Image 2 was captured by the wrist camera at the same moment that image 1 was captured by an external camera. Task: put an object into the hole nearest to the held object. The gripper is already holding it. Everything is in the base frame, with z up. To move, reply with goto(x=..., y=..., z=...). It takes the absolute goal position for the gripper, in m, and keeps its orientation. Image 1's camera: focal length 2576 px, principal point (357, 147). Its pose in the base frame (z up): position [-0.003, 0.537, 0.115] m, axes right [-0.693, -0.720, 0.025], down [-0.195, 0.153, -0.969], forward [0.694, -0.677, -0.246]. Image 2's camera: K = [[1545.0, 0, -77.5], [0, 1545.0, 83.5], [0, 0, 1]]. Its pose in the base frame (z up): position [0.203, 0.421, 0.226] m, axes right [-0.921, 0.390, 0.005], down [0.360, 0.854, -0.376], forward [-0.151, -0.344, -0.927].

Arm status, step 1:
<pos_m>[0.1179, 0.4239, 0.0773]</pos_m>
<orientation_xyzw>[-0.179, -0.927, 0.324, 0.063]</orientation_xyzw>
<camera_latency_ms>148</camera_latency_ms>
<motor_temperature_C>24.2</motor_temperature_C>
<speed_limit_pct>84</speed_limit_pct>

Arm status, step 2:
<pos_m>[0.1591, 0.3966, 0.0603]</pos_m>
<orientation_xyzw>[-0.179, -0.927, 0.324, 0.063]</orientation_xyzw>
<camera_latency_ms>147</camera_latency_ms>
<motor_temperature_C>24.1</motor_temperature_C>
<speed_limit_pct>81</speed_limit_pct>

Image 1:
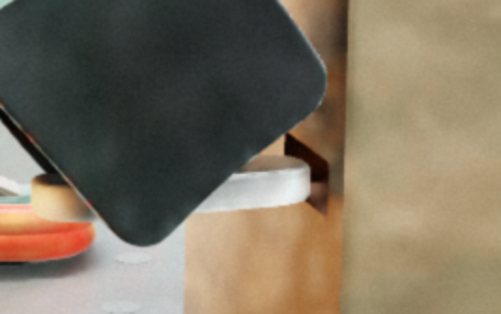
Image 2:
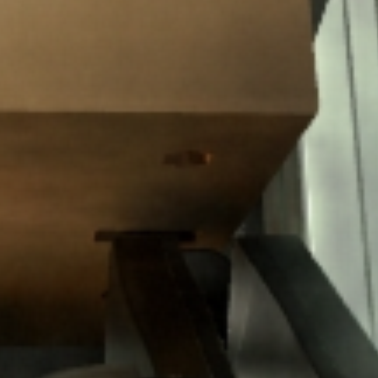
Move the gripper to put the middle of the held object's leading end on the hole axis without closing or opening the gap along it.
goto(x=0.1637, y=0.3946, z=0.0592)

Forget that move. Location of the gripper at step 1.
[0.1179, 0.4239, 0.0773]

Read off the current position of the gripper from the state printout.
[0.1591, 0.3966, 0.0603]
